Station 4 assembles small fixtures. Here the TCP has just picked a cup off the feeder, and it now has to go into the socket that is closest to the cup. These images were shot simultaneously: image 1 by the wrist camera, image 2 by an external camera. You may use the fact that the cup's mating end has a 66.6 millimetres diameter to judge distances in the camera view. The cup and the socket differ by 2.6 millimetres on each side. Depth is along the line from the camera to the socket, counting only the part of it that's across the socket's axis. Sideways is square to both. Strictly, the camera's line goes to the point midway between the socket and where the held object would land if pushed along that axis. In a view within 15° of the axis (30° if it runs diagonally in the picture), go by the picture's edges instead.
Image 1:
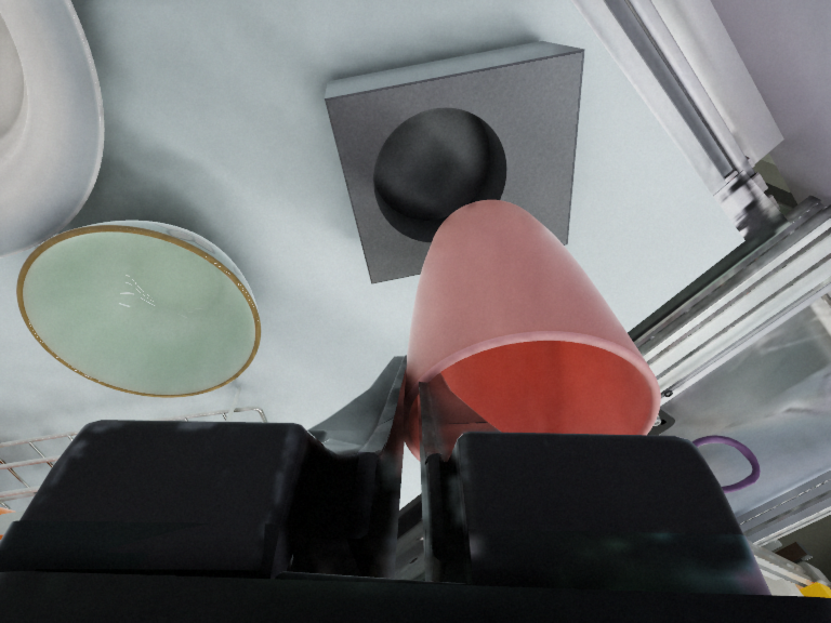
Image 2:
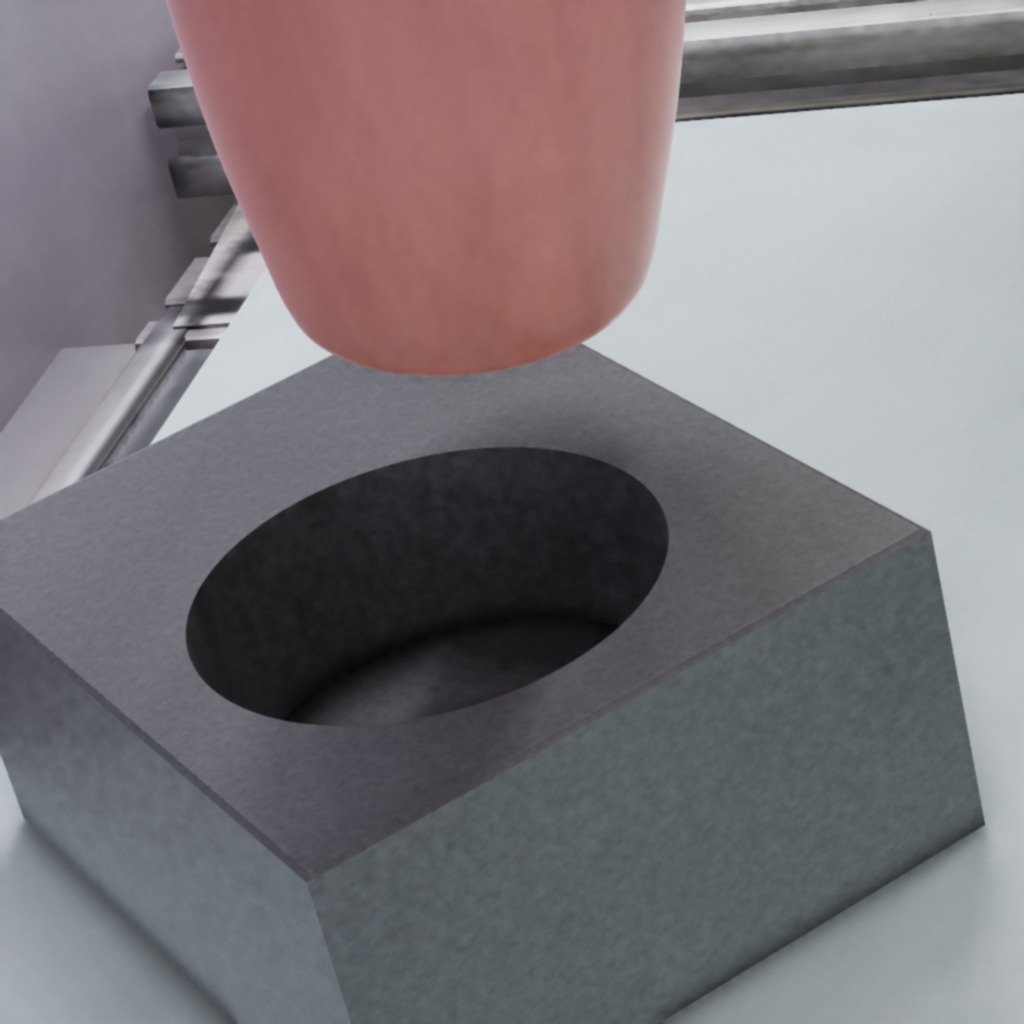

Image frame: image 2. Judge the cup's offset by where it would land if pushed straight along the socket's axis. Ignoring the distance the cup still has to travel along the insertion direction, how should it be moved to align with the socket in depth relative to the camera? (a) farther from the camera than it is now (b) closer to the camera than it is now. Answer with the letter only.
b

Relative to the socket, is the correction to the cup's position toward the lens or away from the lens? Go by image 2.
Toward the lens

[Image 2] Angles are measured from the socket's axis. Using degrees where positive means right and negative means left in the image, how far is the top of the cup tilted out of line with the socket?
5°

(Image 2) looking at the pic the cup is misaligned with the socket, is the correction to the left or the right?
to the left

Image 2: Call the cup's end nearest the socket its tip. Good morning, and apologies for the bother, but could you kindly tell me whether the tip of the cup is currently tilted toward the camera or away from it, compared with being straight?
Away
